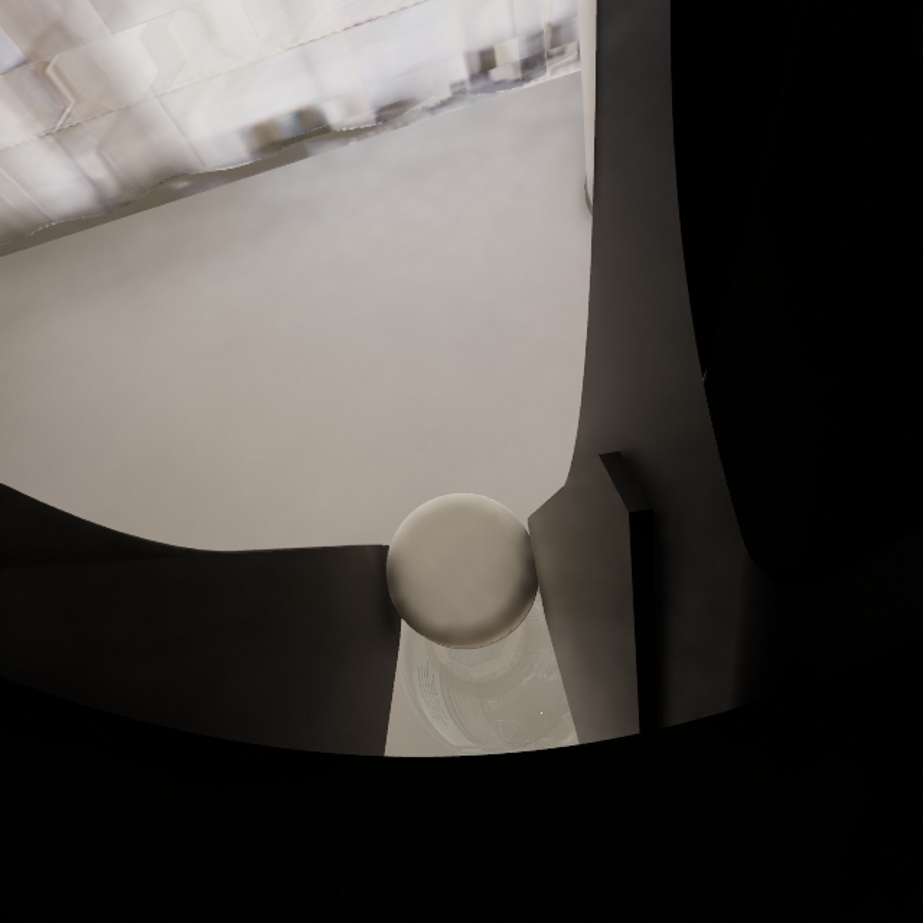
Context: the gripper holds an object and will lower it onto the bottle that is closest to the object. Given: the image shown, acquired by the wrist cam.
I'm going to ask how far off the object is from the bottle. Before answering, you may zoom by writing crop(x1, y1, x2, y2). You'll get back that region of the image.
crop(390, 430, 690, 730)
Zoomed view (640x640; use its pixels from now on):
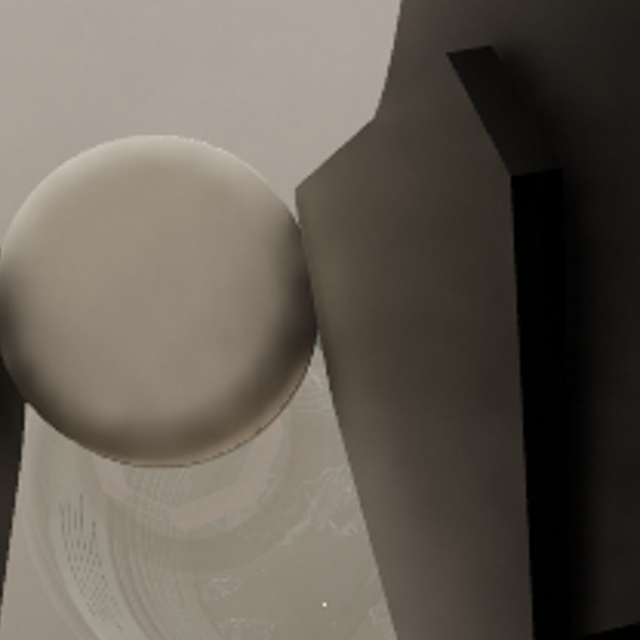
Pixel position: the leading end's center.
[164, 307]
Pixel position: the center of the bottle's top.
[176, 417]
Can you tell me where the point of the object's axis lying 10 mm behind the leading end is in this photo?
[149, 290]
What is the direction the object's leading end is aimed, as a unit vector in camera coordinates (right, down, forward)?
[0.13, 0.32, 0.94]
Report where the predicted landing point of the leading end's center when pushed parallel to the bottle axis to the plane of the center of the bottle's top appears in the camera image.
[221, 380]
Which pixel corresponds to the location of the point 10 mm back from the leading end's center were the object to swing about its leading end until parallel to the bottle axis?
[142, 279]
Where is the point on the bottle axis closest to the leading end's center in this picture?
[106, 354]
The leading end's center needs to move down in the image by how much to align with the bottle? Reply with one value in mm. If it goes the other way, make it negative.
4
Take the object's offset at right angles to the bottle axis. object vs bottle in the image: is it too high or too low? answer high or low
high
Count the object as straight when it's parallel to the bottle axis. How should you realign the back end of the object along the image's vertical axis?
Tilt it up
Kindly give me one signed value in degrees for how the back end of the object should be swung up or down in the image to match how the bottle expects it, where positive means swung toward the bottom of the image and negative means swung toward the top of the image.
-6°
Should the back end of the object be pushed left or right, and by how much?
Left, 4°
